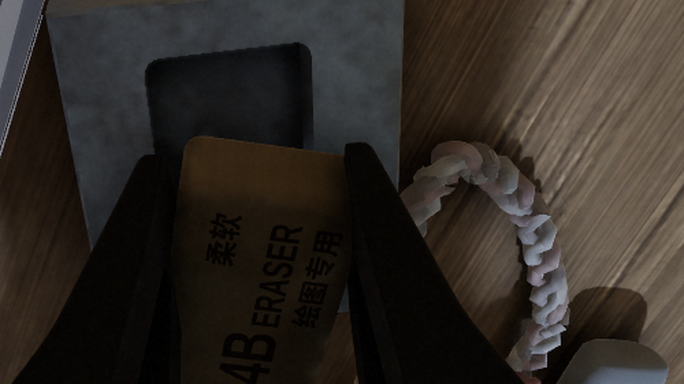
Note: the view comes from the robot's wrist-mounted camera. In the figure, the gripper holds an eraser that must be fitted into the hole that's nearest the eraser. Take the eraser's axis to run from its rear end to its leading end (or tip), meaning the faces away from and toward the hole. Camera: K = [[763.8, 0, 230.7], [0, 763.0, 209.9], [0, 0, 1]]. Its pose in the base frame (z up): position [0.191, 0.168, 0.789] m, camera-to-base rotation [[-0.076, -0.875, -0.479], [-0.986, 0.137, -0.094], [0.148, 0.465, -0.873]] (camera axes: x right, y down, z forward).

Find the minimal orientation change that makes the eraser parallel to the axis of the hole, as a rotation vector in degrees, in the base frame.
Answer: [10, 8, 0]
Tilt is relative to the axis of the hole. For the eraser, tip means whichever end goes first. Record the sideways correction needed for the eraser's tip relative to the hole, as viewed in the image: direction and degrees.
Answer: Left, 11.9°
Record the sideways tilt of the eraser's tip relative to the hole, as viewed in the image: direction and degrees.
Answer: Right, 11.9°
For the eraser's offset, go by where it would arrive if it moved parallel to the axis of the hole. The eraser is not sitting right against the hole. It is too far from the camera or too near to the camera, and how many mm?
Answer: Too far from the camera, by 7.6 mm.
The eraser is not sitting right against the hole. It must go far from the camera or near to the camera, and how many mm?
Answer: Near to the camera, by 7.6 mm.
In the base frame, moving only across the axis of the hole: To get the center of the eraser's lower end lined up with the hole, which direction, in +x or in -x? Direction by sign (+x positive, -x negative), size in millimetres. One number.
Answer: 7.8
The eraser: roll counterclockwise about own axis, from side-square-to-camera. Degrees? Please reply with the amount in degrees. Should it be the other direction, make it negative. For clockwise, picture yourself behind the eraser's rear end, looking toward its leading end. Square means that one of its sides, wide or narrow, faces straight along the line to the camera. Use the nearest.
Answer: -9.0
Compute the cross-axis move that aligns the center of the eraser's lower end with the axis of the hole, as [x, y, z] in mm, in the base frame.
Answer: [7.8, 0.0, 0.0]
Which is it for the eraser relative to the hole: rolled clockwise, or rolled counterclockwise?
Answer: clockwise
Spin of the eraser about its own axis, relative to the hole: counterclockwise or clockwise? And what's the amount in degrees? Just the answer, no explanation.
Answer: clockwise, 12.1°
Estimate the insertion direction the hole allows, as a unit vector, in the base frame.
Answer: [0.00, 0.00, -1.00]
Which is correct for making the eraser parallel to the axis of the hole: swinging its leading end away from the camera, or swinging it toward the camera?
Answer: away
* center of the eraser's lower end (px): (252, 246)
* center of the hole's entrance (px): (237, 169)
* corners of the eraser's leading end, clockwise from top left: (187, 129), (360, 153), (306, 342), (162, 325)
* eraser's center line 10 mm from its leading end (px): (252, 290)
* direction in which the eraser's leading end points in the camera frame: [0.02, -0.59, 0.80]
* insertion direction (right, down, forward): [-0.15, -0.47, 0.87]
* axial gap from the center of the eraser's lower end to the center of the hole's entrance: 12.0 mm
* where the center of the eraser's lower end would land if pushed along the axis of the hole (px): (240, 210)
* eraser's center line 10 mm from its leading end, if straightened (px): (264, 281)
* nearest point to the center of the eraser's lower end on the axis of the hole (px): (249, 202)
